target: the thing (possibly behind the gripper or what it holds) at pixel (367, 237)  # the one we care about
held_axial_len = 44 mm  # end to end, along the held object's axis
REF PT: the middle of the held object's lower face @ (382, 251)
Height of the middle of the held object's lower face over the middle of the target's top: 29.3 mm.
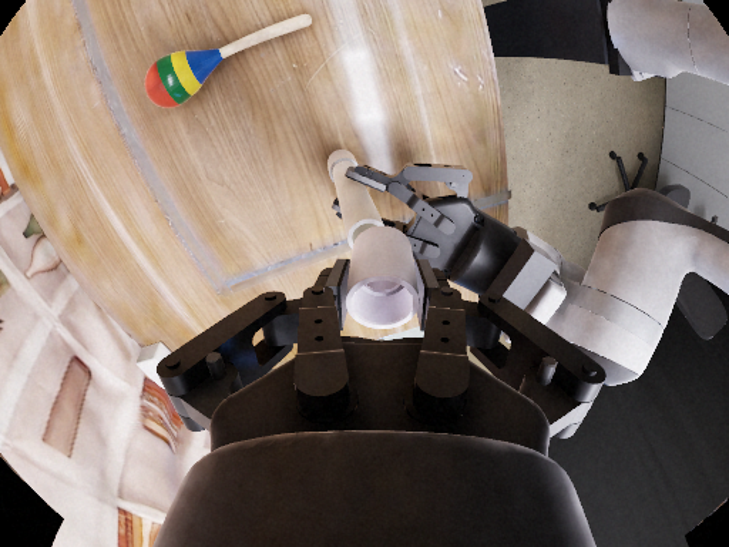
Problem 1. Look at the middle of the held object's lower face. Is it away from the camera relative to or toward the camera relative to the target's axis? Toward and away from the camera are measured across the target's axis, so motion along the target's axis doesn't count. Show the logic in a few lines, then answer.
Leading end at (382, 251), target at (367, 237)
Gap along the axis ≈ 29.3 mm
Pushed straight on, it lands at (372, 227)
Its miss has a component of 7.6 px toward the camera
Scale that way ≈ 1.31 px/mm
Offset = 7.6 / 1.31 = 5.8 mm
=> Toward

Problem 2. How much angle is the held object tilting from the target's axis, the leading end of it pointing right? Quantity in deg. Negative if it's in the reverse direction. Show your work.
Leading end at (382, 251)
30 mm back along its center line: (382, 285)
If it were straight, that would be at (394, 284)
The difference has a component of 11.8 px left
At about 2.04 px/mm, that's 11.8 / 2.04 = 5.8 mm
Its tail end leans asin(5.8 / 30) = 11° that way, so its leading end points right
=> +11

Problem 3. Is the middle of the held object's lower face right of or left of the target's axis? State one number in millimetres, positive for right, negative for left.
+5.4

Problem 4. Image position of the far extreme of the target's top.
(373, 253)

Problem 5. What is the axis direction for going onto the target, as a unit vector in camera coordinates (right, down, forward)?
[-0.16, -0.59, 0.79]

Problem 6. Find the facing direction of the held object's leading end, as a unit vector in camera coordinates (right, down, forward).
[0.04, -0.61, 0.79]

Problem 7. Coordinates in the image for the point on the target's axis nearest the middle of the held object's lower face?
(375, 262)
